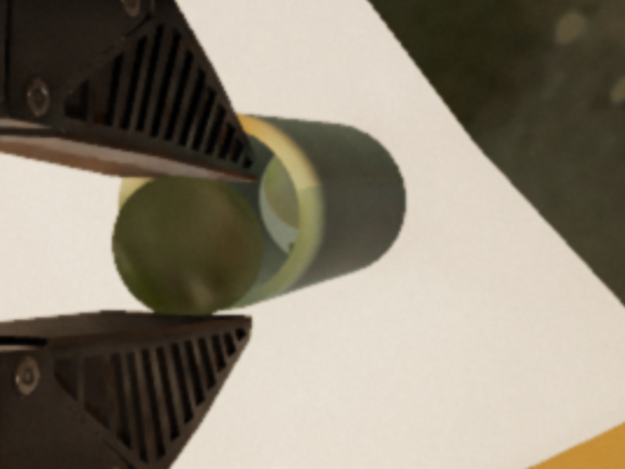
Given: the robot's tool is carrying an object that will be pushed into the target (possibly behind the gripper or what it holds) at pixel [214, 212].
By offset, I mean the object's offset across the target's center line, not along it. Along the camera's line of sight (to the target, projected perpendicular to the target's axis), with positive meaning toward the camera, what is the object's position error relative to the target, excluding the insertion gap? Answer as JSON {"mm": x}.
{"mm": -2}

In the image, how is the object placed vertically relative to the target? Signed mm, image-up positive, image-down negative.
-6 mm

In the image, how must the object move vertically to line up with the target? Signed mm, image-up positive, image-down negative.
+6 mm
